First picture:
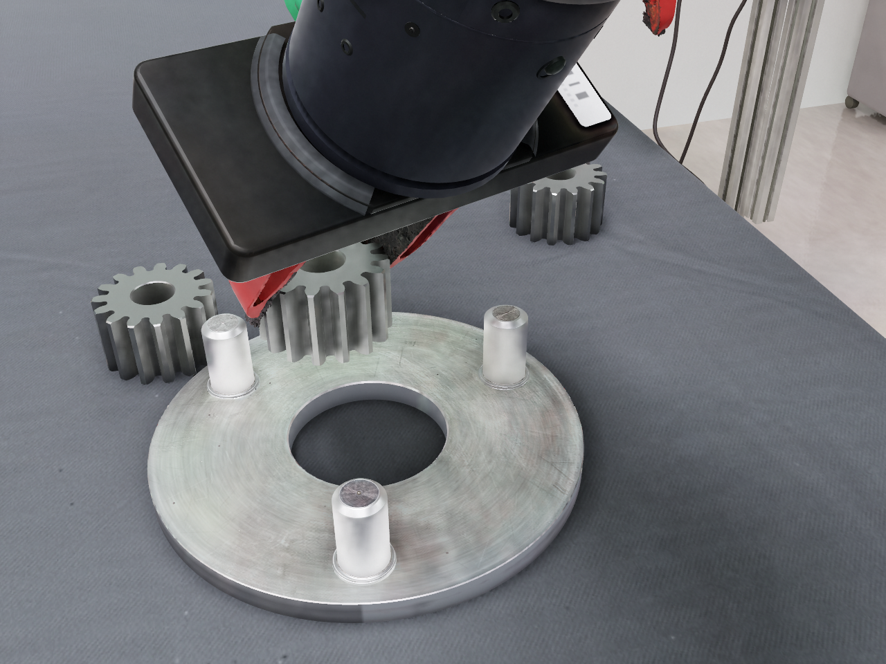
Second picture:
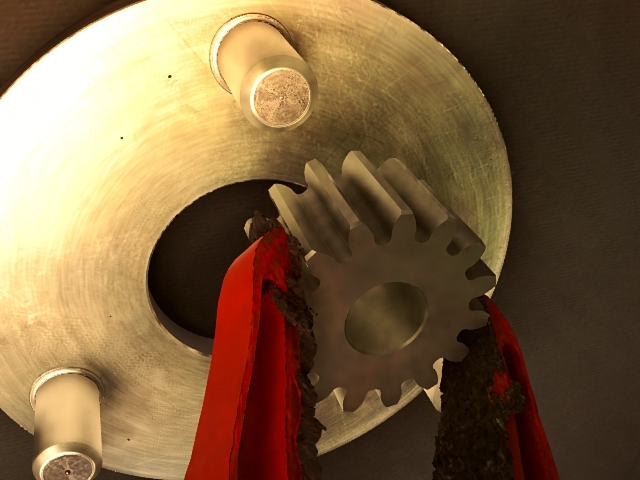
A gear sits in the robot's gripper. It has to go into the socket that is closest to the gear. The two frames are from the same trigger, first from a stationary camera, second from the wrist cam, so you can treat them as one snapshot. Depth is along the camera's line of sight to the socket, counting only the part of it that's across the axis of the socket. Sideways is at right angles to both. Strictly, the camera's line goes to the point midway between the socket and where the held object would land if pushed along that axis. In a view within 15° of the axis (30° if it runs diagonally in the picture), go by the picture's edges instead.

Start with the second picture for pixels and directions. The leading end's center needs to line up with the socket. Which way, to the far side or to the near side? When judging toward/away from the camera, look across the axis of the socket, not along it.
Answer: Far side

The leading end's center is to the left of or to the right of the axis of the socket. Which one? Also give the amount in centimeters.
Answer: 1.96 cm right

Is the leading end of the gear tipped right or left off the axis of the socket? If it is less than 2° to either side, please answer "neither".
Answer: neither
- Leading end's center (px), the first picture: [326, 327]
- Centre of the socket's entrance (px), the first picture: [368, 430]
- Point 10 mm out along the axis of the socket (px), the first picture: [366, 406]
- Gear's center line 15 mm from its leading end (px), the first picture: [323, 288]
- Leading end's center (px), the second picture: [341, 247]
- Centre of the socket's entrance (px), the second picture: [255, 275]
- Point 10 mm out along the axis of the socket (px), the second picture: [264, 299]
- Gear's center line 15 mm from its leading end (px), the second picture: [366, 287]
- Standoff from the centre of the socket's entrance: 2.58 cm
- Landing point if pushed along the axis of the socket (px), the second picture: [306, 191]
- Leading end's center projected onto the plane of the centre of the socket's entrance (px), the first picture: [332, 390]

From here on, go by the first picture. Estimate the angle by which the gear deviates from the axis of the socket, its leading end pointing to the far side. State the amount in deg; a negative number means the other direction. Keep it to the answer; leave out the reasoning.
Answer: -1

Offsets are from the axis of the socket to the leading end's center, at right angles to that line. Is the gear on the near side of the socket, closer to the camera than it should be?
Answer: No

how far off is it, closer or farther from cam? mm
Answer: farther, 22.4 mm

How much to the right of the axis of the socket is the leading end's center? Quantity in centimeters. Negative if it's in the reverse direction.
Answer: -1.06

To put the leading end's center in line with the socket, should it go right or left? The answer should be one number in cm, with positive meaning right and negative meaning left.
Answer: 1.06
